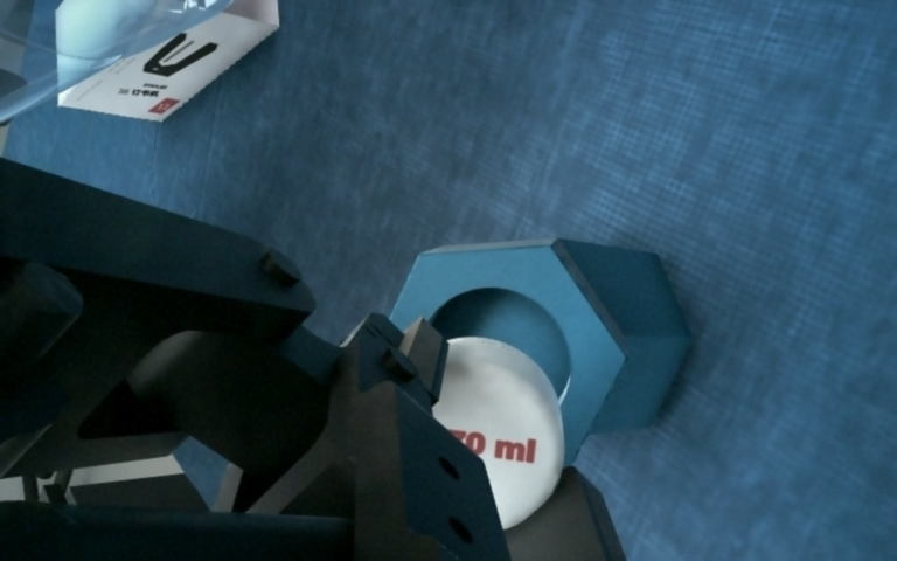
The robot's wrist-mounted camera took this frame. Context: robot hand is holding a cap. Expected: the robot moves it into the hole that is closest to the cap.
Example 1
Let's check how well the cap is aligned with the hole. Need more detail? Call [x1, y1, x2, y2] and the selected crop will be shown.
[300, 240, 620, 560]
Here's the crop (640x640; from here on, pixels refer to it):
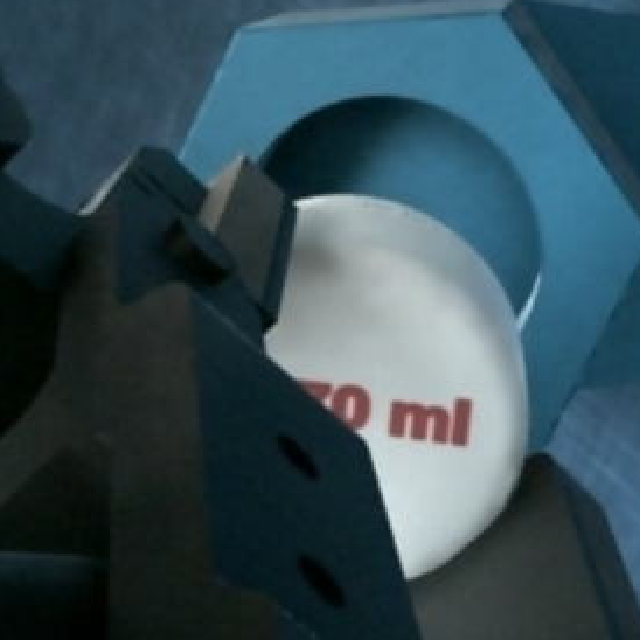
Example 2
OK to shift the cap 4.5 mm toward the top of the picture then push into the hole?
No. Swing the cap's rear end 5° to the left and 7° toward the top of the picture, pivoting on its leading end. Then make that move, and push it straight in.
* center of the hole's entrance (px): (385, 248)
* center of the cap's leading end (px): (353, 350)
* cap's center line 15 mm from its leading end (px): (344, 417)
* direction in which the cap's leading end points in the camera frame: [0.09, -0.23, 0.97]
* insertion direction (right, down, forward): [0.18, -0.11, 0.98]
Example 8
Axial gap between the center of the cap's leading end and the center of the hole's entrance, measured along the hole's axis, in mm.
Can't tell exactly from nearly end-on: probably 13 to 32 mm. A look from the side would help.
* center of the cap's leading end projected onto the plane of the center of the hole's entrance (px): (387, 288)
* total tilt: 9°
